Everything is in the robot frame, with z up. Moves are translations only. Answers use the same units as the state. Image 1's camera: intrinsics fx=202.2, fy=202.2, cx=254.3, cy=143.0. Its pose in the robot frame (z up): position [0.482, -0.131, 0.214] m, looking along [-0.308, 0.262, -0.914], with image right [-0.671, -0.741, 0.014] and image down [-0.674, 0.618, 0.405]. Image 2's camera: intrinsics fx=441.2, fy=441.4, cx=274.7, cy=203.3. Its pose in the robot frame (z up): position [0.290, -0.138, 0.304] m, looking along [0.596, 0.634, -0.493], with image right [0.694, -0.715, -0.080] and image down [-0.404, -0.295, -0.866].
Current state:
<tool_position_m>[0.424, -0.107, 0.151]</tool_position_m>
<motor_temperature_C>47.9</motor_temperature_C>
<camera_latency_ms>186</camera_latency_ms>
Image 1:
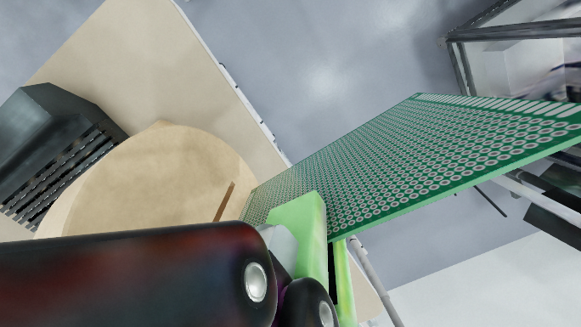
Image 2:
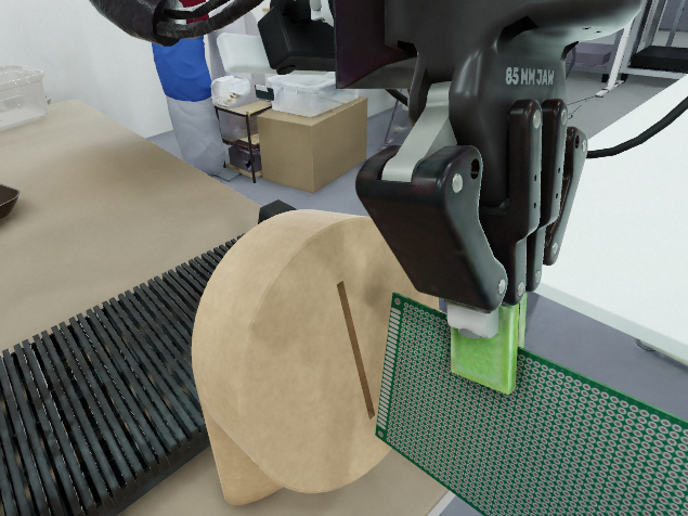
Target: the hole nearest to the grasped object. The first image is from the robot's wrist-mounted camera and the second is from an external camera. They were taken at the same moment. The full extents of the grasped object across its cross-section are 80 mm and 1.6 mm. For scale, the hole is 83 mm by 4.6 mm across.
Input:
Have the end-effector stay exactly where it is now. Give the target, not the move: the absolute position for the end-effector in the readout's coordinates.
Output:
[0.424, -0.107, 0.151]
